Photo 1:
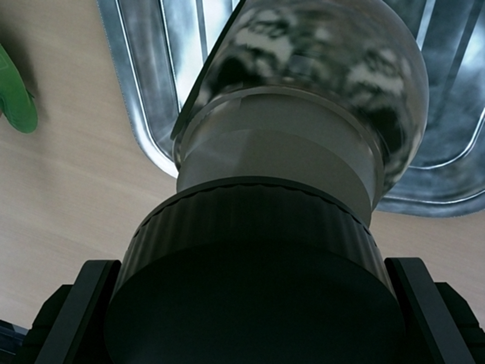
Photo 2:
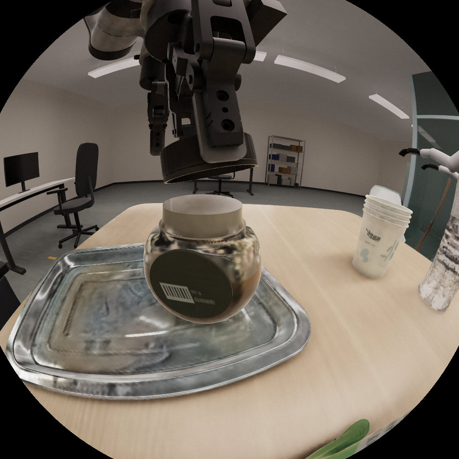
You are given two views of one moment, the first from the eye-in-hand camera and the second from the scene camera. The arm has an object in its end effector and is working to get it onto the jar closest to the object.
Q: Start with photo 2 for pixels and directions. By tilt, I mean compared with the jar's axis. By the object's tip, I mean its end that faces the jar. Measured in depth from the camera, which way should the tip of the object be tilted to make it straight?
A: Away from the camera
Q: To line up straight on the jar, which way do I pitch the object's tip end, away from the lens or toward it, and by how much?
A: Away from the lens, 10°
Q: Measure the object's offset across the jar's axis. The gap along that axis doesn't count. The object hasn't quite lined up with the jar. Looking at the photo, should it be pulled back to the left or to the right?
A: It should be pulled back to the left.
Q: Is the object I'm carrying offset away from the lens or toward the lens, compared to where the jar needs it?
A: It's offset away from the lens.
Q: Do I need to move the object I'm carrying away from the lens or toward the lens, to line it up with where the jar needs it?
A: I need to move it toward the lens.
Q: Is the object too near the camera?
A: No
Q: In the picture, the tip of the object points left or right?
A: right
